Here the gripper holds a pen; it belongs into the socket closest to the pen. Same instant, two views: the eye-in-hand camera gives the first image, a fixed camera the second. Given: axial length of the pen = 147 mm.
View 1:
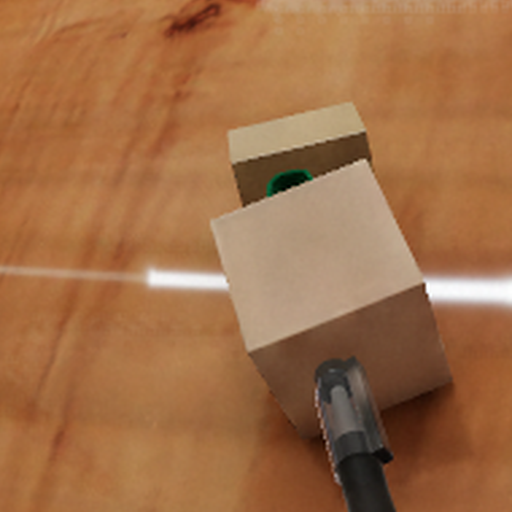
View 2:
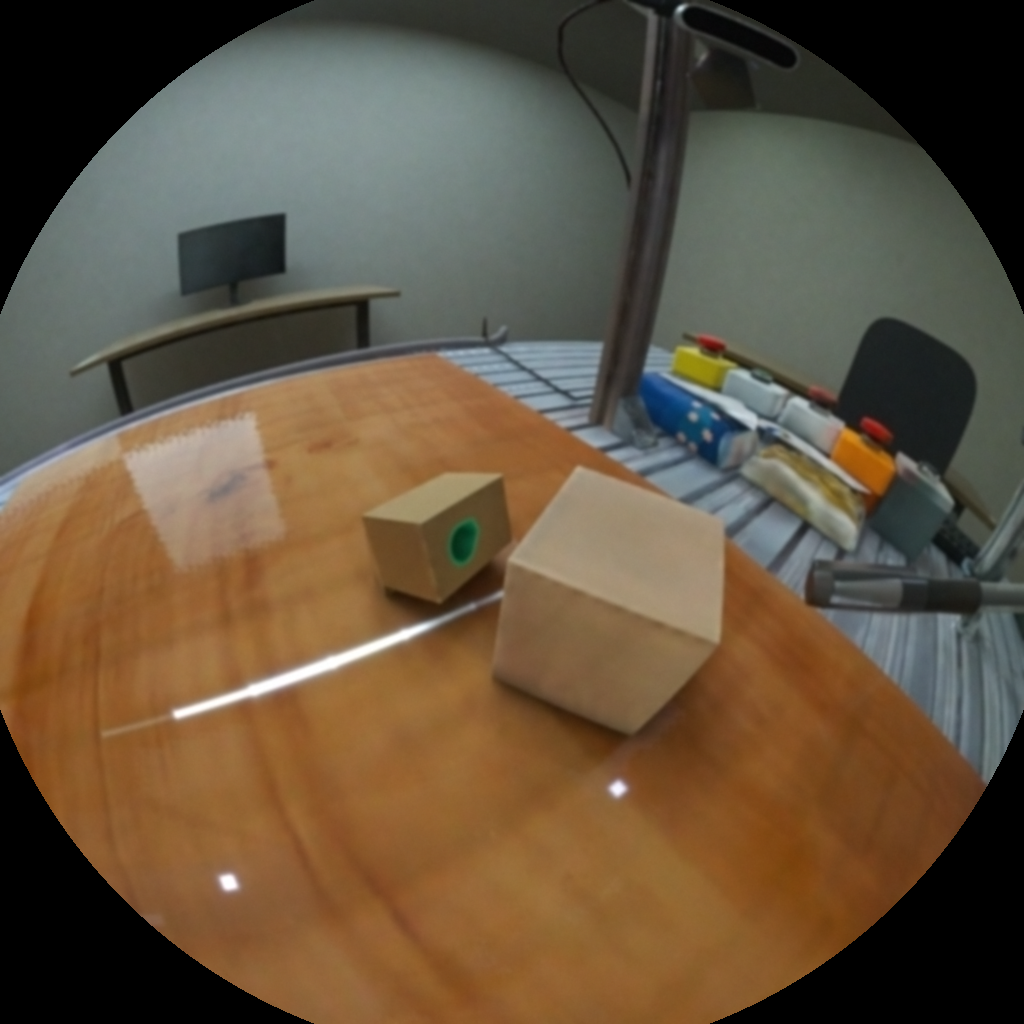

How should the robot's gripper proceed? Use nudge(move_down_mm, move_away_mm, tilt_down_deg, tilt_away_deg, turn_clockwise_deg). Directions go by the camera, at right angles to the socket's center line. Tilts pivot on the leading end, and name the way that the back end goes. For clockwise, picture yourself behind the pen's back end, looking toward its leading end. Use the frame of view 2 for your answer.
nudge(0.0, -0.1, 0, -1, 0)
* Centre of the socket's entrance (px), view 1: (291, 188)
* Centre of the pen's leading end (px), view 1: (336, 371)
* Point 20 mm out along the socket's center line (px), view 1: (296, 211)
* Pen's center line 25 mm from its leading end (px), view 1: (353, 428)
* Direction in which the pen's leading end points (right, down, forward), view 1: [-0.16, -0.41, 0.90]
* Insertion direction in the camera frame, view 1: [-0.14, -0.41, 0.90]
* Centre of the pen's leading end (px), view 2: (808, 583)
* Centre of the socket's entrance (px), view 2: (464, 541)
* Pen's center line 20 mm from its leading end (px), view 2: (866, 587)
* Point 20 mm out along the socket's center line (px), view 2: (508, 547)
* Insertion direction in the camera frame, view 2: [-0.85, -0.07, 0.52]
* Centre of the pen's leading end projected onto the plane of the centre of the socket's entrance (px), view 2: (464, 541)
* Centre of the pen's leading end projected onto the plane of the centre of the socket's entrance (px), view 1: (291, 188)
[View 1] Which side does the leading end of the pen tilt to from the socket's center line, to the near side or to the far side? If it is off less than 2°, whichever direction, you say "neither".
neither
